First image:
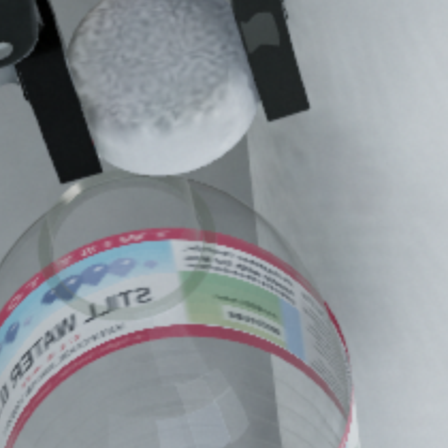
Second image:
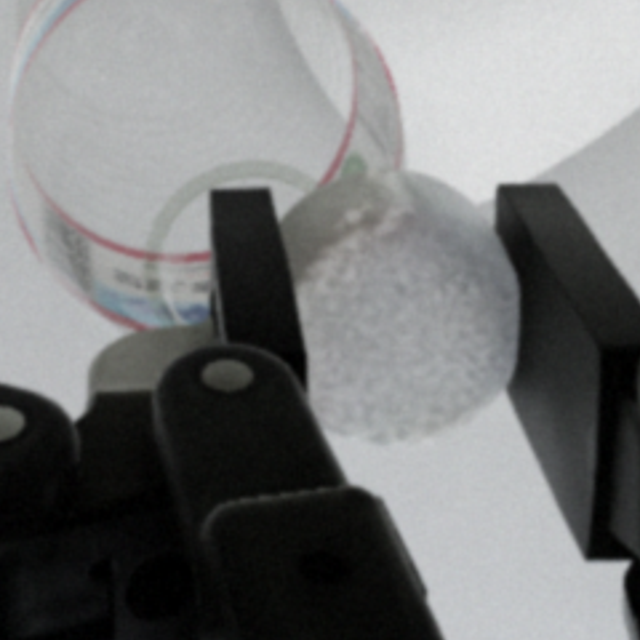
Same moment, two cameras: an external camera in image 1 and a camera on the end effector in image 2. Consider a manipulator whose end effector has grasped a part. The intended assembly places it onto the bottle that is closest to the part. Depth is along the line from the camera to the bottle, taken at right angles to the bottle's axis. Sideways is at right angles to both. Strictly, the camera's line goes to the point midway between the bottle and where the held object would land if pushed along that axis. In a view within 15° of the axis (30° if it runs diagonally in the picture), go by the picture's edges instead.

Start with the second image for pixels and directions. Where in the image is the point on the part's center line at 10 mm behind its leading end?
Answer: [396, 328]
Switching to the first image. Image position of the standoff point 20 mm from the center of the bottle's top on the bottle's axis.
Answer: [102, 131]
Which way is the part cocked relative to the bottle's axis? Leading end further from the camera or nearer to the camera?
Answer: further
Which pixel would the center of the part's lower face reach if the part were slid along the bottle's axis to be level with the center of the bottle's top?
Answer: [177, 148]
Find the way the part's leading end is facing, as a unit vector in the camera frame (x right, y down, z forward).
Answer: [0.20, 0.46, 0.87]
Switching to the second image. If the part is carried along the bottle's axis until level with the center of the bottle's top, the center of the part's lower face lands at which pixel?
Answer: [352, 236]
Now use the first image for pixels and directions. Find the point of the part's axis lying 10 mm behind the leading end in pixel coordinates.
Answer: [156, 59]
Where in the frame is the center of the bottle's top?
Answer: [118, 205]
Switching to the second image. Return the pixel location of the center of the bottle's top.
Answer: [263, 298]
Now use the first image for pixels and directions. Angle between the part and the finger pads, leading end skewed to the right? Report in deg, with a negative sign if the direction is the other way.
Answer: 0
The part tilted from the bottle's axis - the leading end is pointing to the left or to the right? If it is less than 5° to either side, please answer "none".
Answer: none
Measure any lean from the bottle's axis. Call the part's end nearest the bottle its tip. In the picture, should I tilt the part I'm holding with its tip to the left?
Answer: Yes
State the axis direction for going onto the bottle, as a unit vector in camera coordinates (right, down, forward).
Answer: [0.15, 0.52, 0.84]
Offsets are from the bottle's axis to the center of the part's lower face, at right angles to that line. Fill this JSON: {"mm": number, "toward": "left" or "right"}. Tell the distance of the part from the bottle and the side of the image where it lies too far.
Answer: {"mm": 10.4, "toward": "right"}
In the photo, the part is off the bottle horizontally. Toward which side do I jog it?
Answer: The left side
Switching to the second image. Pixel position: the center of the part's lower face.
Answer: [380, 285]
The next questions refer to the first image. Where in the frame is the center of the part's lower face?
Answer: [167, 94]
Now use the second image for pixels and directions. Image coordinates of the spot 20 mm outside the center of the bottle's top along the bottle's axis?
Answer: [292, 374]
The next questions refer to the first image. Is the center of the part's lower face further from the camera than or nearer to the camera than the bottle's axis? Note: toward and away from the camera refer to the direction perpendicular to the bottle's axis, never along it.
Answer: further
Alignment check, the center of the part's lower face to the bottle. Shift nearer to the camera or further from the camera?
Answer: nearer
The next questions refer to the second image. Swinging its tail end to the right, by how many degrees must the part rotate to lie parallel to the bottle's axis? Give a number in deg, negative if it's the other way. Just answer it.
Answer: +5
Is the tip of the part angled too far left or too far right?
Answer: Too far right
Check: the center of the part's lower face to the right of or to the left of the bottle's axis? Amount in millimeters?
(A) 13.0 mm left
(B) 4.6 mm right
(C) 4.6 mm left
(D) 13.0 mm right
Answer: D
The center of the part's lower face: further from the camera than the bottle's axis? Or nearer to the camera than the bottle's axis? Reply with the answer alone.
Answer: nearer
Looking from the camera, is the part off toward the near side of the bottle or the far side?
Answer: Near side
